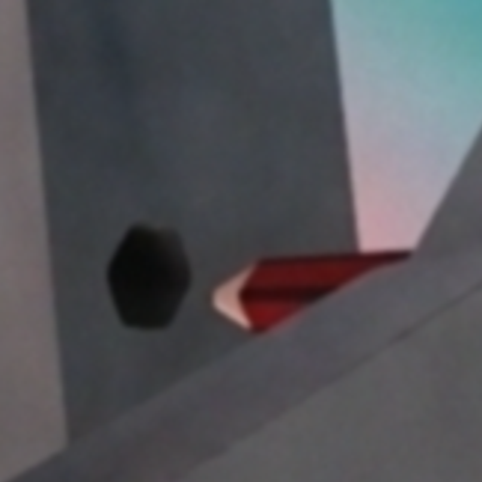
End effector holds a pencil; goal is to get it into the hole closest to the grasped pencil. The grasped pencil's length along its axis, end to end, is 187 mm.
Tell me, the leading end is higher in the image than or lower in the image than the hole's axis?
lower
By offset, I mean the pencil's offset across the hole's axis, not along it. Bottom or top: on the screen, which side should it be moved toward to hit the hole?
top
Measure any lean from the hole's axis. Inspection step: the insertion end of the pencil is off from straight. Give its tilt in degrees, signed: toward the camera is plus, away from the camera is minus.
-27°
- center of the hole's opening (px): [150, 275]
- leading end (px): [210, 297]
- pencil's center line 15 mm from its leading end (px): [261, 297]
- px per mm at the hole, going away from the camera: 7.6
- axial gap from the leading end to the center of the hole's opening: 8 mm
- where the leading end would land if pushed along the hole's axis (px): [150, 299]
